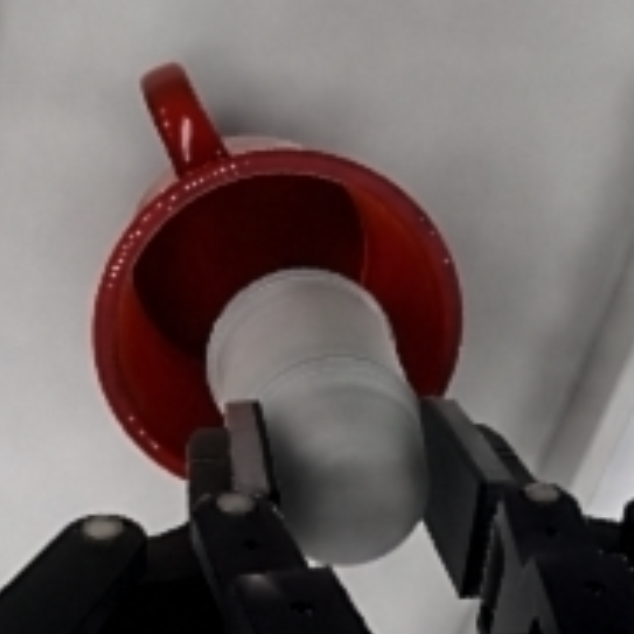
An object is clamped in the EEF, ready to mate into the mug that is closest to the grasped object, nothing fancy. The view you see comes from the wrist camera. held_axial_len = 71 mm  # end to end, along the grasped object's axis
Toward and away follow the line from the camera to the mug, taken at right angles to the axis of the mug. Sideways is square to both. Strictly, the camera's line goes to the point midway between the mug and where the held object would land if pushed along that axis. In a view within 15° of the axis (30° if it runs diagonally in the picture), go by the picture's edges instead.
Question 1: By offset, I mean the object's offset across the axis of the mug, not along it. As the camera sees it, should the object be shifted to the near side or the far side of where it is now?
the near side

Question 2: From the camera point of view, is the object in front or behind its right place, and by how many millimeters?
Behind, 5.4 mm

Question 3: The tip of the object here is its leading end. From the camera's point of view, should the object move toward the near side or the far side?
Toward the near side.

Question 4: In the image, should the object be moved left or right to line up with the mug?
Left

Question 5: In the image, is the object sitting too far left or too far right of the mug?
Right
